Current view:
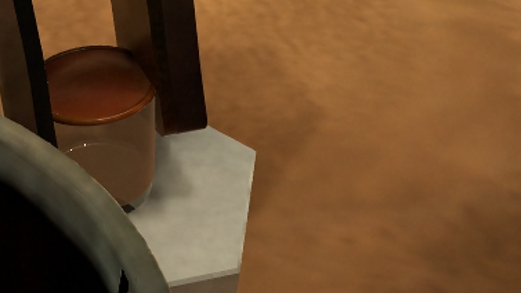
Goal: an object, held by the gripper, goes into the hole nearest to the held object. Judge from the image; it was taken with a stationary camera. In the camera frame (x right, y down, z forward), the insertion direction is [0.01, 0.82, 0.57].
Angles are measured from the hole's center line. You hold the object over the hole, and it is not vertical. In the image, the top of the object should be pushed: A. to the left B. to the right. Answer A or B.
B

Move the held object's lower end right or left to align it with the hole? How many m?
left, 0.0011 m

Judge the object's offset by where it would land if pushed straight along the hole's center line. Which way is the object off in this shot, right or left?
It's off to the right.

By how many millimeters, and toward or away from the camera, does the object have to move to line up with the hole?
2.0 mm away from the camera.

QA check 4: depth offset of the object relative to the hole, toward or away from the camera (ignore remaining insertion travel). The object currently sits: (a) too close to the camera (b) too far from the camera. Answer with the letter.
a

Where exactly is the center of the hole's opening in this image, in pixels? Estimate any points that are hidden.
x=91, y=179

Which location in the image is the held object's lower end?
x=98, y=176

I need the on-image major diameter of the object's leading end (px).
112 px

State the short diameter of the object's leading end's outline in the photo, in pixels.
72 px

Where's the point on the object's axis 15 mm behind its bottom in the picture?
x=91, y=101

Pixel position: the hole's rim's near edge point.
x=88, y=221

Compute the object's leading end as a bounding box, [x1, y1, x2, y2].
[42, 142, 154, 214]

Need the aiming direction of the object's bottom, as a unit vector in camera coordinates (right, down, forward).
[0.11, 0.83, 0.55]

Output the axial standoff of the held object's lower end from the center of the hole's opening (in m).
0.0023 m

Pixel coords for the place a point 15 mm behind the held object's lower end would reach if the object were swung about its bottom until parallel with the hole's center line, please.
x=102, y=101

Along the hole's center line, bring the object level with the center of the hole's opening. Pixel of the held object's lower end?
x=97, y=187
